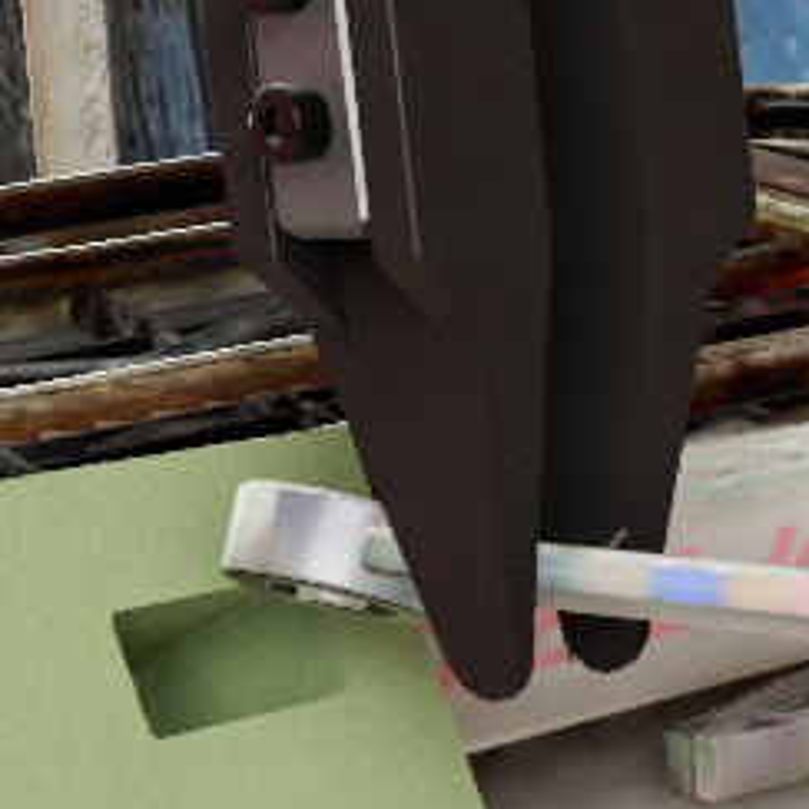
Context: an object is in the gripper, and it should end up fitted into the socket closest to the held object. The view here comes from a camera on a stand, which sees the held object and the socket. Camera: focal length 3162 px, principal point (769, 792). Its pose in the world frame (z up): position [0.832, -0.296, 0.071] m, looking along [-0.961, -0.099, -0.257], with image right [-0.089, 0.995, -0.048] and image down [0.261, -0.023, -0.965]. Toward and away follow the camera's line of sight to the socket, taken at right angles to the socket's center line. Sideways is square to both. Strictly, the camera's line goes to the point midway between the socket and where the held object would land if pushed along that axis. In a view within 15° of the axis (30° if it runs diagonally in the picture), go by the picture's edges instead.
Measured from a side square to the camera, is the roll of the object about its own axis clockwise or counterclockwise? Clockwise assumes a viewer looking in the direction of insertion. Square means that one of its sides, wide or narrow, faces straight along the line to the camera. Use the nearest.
Clockwise
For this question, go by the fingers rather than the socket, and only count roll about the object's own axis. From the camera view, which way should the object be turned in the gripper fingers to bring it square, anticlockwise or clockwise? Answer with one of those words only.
anticlockwise
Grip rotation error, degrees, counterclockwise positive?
-24°
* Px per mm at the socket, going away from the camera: 9.4
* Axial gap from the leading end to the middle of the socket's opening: 8.1 mm
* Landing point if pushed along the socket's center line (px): (210, 577)
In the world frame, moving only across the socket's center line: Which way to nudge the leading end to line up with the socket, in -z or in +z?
-z
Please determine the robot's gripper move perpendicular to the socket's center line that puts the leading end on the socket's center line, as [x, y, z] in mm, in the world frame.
[2.0, 1.9, -6.1]
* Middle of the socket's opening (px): (234, 653)
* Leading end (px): (265, 546)
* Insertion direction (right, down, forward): [-0.67, 0.27, 0.69]
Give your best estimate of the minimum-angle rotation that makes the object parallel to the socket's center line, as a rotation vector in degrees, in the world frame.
[19, -13, -1]
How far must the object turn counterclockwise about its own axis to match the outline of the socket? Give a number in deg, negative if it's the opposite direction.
22
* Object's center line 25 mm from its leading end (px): (482, 570)
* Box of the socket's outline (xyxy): [108, 571, 353, 741]
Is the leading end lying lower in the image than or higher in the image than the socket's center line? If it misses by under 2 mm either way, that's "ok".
Higher
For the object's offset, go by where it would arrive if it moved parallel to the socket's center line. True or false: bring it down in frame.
True
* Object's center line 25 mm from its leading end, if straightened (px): (449, 440)
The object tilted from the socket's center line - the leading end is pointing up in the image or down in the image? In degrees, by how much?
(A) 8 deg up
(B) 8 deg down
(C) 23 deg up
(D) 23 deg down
C
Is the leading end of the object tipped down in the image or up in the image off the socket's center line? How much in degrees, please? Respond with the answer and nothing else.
23 deg up
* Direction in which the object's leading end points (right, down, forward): [-0.77, -0.12, 0.63]
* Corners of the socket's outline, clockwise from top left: (108, 613), (310, 571), (353, 692), (153, 741)
